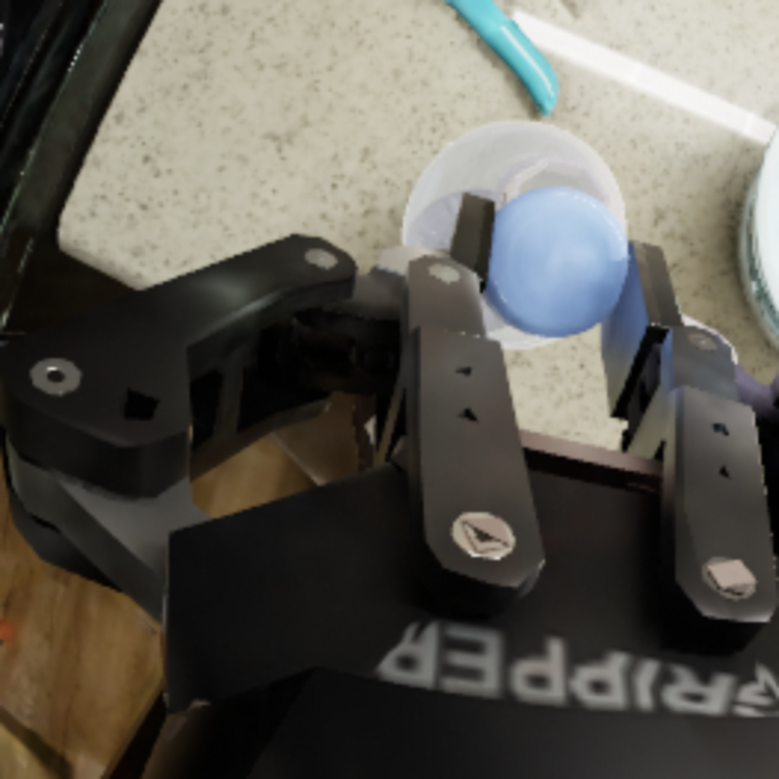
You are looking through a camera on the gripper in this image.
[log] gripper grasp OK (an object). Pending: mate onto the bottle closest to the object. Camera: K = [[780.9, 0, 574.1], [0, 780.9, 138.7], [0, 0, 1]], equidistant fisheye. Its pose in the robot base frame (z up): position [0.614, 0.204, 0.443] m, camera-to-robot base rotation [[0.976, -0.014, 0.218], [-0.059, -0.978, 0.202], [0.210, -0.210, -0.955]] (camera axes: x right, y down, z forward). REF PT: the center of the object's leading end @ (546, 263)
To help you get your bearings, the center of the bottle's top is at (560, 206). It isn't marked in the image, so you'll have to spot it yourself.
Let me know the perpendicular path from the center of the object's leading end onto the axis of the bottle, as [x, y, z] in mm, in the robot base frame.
[8.2, 15.3, 0.0]

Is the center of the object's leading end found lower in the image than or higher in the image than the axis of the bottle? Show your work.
Leading end at (546, 263), bottle at (560, 206)
Gap along the axis ≈ 22.1 mm
Pushed straight on, it lands at (531, 268)
Its miss has a component of 62.7 px down in the image
Scale that way ≈ 3.97 px/mm
Offset = 62.7 / 3.97 = 15.8 mm
Final answer: Lower

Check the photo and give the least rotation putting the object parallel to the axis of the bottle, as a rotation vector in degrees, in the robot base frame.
[-1, 2, 0]

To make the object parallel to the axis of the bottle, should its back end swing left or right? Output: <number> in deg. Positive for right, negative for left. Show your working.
Leading end at (546, 263)
10 mm back along its center line: (553, 262)
If it were straight, that would be at (555, 261)
The difference has a component of 1.5 px left
At about 4.72 px/mm, that's 1.5 / 4.72 = 0.3 mm
Its back end leans asin(0.3 / 10) = 2° that way, so its leading end points right
Final answer: +2

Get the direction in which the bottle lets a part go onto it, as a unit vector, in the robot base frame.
[0.00, 0.00, -1.00]

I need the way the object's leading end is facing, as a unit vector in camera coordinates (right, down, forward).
[-0.18, 0.19, 0.97]

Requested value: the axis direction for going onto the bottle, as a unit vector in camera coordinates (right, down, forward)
[-0.21, 0.21, 0.95]

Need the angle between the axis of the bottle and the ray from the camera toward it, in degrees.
13 degrees

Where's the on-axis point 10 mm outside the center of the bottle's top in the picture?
(568, 201)
